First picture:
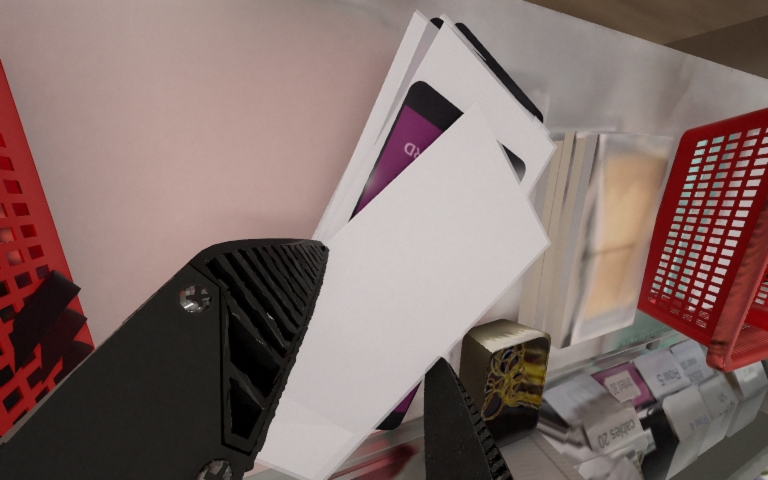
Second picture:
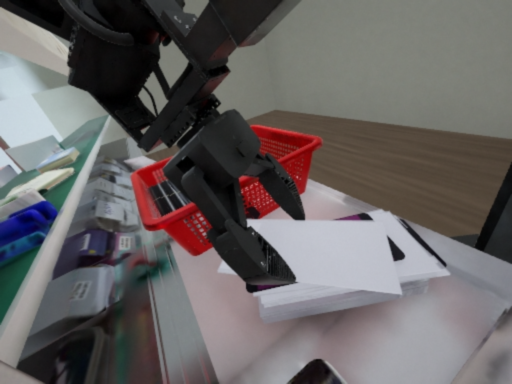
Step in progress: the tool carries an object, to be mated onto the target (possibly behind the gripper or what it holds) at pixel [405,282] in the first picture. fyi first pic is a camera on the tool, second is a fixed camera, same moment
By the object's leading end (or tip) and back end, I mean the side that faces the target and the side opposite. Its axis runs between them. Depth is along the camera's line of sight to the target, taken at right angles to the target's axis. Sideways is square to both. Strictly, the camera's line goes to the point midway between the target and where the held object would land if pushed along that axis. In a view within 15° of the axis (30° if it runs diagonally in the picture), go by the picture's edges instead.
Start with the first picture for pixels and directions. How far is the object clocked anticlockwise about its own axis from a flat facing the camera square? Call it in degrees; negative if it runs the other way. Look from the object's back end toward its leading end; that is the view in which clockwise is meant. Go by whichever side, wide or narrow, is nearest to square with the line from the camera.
8

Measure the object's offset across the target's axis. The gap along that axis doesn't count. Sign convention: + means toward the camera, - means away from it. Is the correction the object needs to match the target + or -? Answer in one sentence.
The correction is +.

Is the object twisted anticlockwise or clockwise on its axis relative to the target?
clockwise

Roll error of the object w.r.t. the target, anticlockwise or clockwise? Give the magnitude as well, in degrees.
22° clockwise

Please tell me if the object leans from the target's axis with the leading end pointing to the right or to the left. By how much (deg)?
1° right

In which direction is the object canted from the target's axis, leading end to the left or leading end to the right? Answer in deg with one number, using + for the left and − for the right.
-1

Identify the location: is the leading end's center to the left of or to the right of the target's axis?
left

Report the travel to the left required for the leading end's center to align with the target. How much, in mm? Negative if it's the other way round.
-13.6

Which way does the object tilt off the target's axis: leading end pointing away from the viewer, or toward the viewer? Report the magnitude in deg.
1° toward
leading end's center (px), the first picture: (390, 309)
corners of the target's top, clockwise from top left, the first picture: (416, 73), (530, 165), (397, 431), (256, 421)
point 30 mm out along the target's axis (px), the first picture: (439, 312)
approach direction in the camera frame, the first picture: [-0.34, -0.22, 0.91]
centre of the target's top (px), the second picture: (313, 247)
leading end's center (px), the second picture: (300, 246)
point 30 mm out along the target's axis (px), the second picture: (311, 228)
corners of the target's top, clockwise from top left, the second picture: (243, 240), (366, 211), (408, 257), (246, 294)
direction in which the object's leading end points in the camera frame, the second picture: [0.23, 0.82, 0.52]
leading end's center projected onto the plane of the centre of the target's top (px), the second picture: (301, 248)
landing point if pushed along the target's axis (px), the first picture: (388, 306)
